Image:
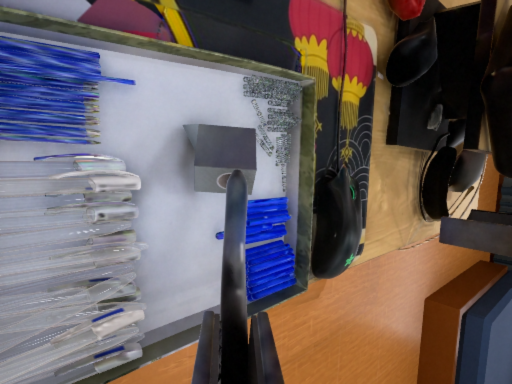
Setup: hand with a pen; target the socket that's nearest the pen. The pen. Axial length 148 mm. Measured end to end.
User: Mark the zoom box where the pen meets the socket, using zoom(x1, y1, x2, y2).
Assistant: zoom(130, 90, 300, 260)
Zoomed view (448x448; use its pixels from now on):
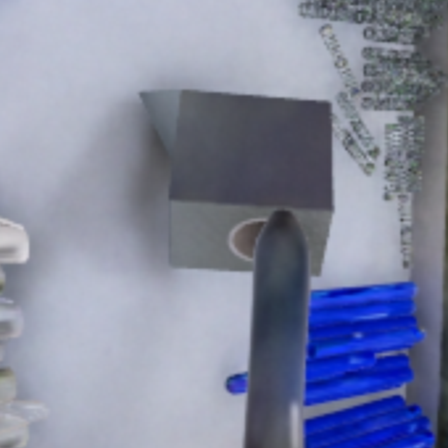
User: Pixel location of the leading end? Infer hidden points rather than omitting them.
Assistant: (282, 217)
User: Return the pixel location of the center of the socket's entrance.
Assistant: (262, 241)
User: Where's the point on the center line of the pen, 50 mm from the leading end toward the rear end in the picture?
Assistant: (278, 394)
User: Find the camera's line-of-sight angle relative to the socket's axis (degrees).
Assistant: 52°
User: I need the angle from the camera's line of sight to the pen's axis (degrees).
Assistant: 45°
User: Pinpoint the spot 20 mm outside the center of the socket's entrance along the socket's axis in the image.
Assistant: (260, 304)
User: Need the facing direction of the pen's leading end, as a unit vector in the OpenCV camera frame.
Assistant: [-0.02, -0.74, 0.67]
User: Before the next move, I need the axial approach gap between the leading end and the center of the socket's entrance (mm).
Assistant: 9.4 mm
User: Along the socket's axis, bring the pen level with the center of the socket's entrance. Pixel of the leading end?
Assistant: (283, 187)
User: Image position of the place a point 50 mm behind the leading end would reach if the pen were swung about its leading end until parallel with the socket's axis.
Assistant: (279, 408)
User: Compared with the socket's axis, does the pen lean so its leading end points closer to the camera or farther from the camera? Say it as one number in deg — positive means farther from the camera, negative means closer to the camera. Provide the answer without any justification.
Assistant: 6
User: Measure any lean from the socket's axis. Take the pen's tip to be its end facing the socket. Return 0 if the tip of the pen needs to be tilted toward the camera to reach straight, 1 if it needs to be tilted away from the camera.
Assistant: 0
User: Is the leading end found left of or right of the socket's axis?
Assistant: right
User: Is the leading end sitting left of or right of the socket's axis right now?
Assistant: right
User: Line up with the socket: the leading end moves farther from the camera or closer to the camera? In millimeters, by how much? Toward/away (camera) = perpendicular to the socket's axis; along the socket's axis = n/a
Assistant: farther, 21.2 mm
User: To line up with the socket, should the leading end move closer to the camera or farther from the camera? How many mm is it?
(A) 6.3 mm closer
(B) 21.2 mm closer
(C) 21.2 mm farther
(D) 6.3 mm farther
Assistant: C
